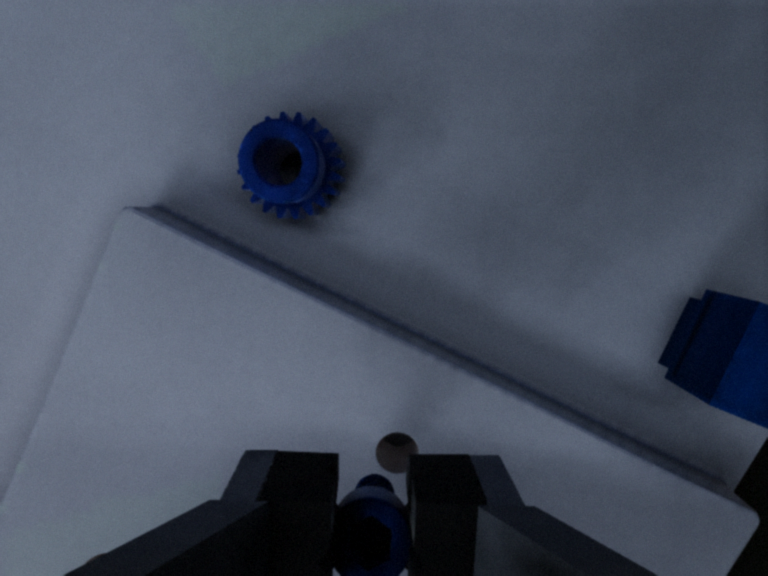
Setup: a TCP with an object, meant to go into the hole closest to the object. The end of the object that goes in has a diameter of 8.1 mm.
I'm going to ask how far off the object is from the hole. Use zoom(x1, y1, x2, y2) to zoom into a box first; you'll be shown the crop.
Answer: zoom(280, 336, 520, 576)
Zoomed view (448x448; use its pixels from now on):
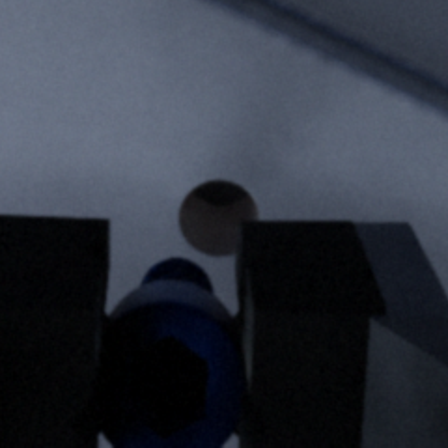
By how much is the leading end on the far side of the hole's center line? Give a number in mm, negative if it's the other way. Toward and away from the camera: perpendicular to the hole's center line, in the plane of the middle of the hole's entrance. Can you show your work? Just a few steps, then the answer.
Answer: Leading end at [176, 295], hole at [219, 218]
Gap along the axis ≈ 11.1 mm
Pushed straight in, it lands at [182, 247]
Its miss has a component of 31.8 px further from the camera
Scale that way ≈ 8.2 px/mm
Offset = 31.8 / 8.2 = 3.9 mm
Answer: +3.9
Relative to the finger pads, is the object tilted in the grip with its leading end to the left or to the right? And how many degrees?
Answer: 2° right
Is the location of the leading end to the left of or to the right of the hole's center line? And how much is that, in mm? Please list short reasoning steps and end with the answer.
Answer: Leading end at [176, 295], hole at [219, 218]
Gap along the axis ≈ 11.1 mm
Pushed straight in, it lands at [182, 247]
Its miss has a component of 34.8 px to the left
Scale that way ≈ 8.63 px/mm
Offset = 34.8 / 8.63 = 4.0 mm
Answer: 4.0 mm left
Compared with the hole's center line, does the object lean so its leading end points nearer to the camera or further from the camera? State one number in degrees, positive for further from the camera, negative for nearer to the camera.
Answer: +15
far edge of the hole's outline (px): [216, 256]
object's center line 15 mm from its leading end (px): [172, 336]
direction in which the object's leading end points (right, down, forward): [0.01, 0.13, 0.99]
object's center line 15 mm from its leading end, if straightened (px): [167, 378]
